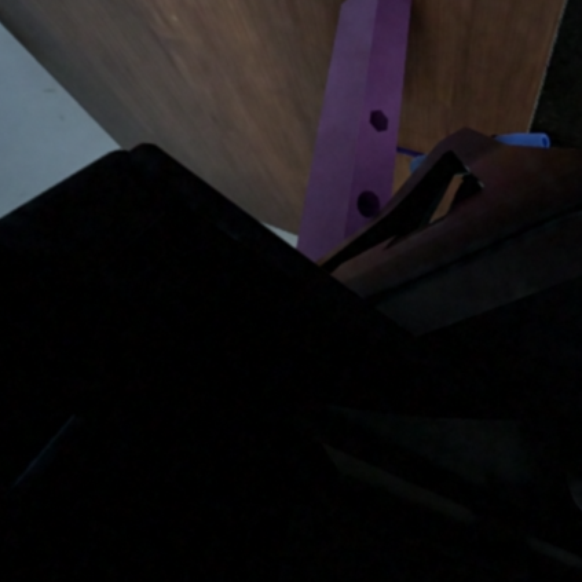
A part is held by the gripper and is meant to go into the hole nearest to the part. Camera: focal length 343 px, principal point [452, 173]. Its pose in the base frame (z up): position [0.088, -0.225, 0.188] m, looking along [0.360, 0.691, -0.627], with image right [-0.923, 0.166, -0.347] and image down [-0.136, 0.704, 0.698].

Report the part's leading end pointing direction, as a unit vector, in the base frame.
[0.88, 0.46, -0.12]
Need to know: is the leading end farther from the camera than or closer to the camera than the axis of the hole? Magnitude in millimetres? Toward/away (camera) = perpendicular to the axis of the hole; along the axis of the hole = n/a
Farther, 3.8 mm
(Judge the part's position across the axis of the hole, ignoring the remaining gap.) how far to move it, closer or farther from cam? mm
closer, 3.8 mm
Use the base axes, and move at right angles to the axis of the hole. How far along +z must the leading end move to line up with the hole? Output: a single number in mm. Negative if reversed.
8.0
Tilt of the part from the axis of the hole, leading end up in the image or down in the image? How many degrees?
Up, 3°
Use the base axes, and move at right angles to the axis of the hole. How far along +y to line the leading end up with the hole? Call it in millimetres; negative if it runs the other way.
4.2
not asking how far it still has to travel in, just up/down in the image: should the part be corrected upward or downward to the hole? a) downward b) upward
a
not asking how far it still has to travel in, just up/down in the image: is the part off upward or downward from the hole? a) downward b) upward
b
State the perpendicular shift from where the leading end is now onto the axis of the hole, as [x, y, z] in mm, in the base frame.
[-2.2, 4.2, 8.0]
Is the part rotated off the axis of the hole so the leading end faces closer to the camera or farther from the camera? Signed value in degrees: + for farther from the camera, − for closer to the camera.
6
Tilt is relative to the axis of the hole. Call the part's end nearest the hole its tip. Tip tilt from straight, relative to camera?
6° away from the camera.
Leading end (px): [418, 168]
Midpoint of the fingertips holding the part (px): [470, 158]
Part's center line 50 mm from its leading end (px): [532, 144]
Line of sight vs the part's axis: 39°
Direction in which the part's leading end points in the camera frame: [-0.69, 0.12, 0.71]
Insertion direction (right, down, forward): [-0.75, 0.20, 0.64]
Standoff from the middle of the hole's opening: 30.4 mm
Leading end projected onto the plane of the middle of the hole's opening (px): [370, 183]
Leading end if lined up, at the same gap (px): [417, 192]
